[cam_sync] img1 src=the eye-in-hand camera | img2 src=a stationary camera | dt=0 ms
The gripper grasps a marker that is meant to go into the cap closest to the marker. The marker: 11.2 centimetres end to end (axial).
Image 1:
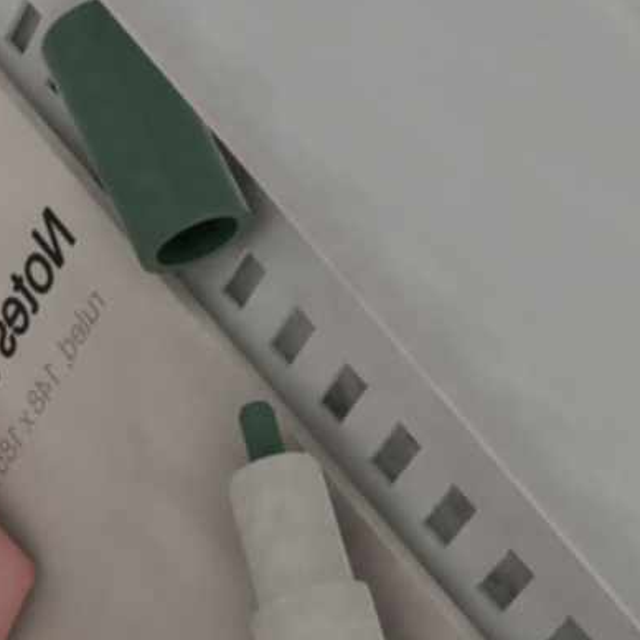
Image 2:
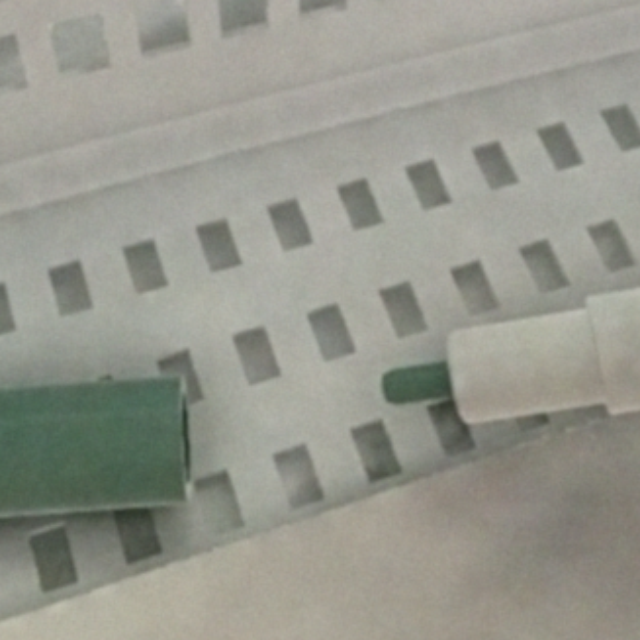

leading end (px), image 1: (253, 403)
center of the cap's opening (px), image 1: (197, 241)
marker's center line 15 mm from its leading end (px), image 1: (289, 531)
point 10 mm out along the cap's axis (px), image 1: (234, 316)
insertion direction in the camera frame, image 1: [-0.45, -0.86, 0.22]
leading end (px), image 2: (381, 389)
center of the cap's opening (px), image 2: (185, 437)
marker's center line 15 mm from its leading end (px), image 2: (519, 367)
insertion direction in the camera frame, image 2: [-1.00, 0.06, -0.03]
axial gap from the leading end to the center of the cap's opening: 21.5 mm
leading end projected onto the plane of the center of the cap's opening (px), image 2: (181, 403)
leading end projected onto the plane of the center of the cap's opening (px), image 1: (170, 233)
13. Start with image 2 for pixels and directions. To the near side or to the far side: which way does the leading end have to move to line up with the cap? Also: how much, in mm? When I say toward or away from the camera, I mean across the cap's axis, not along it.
4.9 mm to the far side
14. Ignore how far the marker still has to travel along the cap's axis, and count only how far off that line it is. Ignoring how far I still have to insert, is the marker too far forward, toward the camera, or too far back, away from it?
It's too far forward.
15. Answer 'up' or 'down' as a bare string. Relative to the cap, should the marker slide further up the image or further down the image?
down
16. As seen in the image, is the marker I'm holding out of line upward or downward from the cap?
upward
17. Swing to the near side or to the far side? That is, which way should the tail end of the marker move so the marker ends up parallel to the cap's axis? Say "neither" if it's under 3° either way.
far side
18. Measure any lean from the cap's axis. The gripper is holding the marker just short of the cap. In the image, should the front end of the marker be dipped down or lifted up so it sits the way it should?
up
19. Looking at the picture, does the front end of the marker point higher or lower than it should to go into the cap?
lower
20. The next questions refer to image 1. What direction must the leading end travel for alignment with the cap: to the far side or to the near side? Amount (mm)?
5.7 mm to the far side
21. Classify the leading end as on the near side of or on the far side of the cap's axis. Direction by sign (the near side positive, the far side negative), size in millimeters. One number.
5.7
